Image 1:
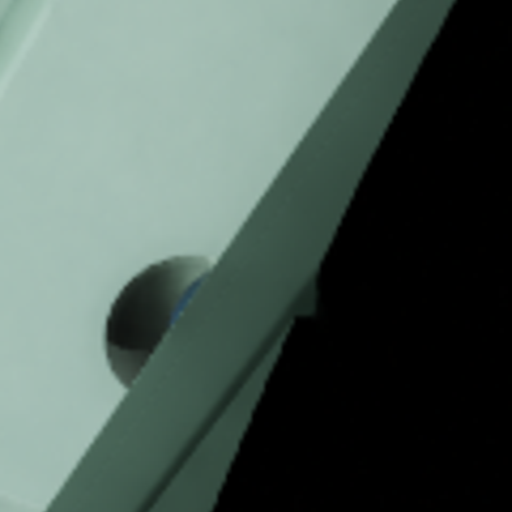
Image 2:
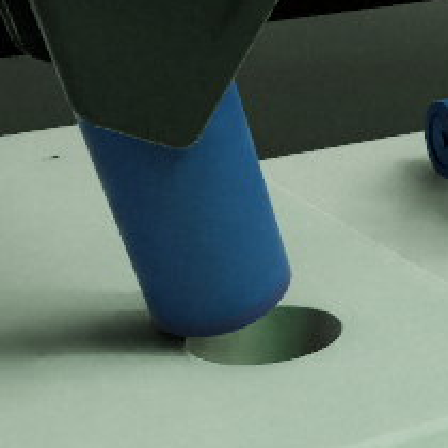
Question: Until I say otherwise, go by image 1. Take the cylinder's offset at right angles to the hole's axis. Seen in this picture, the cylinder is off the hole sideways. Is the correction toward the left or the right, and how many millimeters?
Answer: Toward the left, 5.3 mm
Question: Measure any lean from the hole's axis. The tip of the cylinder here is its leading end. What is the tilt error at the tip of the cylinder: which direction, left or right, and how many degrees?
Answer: Right, 3°
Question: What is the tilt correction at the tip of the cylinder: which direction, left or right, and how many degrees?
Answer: Left, 3°
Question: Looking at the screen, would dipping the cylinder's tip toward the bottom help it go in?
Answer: No
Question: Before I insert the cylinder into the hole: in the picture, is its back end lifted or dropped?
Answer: Lifted
